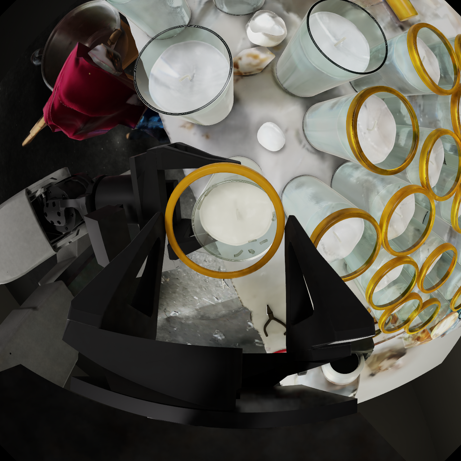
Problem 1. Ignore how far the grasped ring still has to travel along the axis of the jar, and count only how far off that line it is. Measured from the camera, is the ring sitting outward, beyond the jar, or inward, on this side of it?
Inward
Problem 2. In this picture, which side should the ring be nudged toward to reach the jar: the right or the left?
It should be nudged toward the right.
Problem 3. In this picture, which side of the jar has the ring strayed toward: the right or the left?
It has strayed toward the left.
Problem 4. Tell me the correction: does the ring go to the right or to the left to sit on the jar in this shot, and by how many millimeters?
To the right, 8 millimeters
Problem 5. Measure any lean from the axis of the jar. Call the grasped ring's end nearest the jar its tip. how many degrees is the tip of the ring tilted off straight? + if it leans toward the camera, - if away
-7°
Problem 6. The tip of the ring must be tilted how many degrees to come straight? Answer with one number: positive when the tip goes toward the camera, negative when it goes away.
+7°
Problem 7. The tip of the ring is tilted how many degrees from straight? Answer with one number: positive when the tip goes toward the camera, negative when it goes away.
-7°
